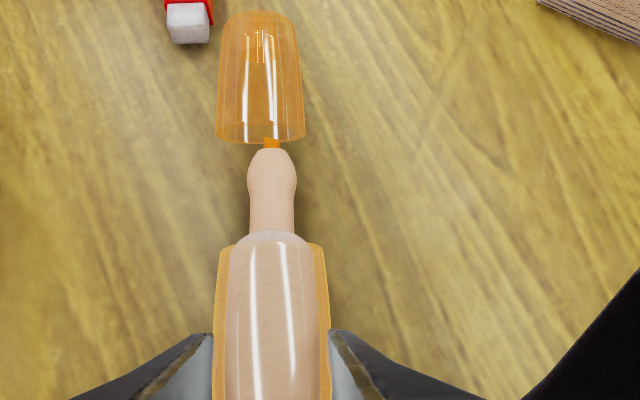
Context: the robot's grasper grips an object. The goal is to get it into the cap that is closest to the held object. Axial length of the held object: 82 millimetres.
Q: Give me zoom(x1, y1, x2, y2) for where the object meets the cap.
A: zoom(170, 80, 400, 310)
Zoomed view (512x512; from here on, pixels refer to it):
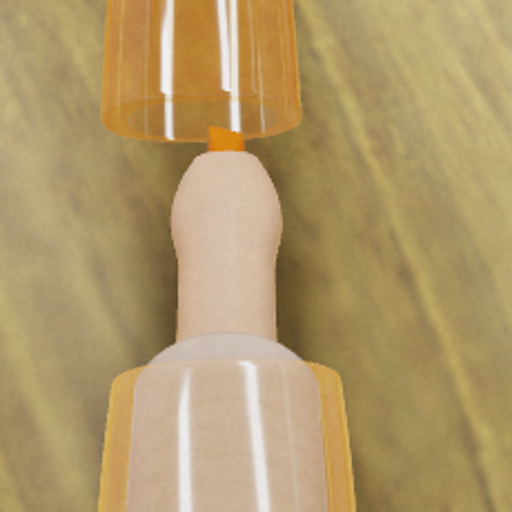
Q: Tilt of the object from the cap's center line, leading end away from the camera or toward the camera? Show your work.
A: If it were straight, the object would be seen about 67° from end-on
It's seen about 57° from end-on
Its tail end leans 67 - 57 = 10° toward the camera, so its leading end points away from the camera
So: Away
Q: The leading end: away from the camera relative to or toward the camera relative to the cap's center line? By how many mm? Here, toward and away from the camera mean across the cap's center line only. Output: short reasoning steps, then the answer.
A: Leading end at x=225, y=127, cap at x=201, y=119
Gap along the axis ≈ 2.8 mm
Pushed straight in, it lands at x=225, y=106
Its miss has a component of 13.0 px toward the camera
Scale that way ≈ 3.27 px/mm
Offset = 13.0 / 3.27 = 4.0 mm
So: Toward, 4.0 mm
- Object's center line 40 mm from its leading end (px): x=227, y=441
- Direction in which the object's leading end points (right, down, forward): [-0.04, -0.90, 0.44]
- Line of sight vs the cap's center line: 67 degrees
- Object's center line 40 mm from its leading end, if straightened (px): x=233, y=455
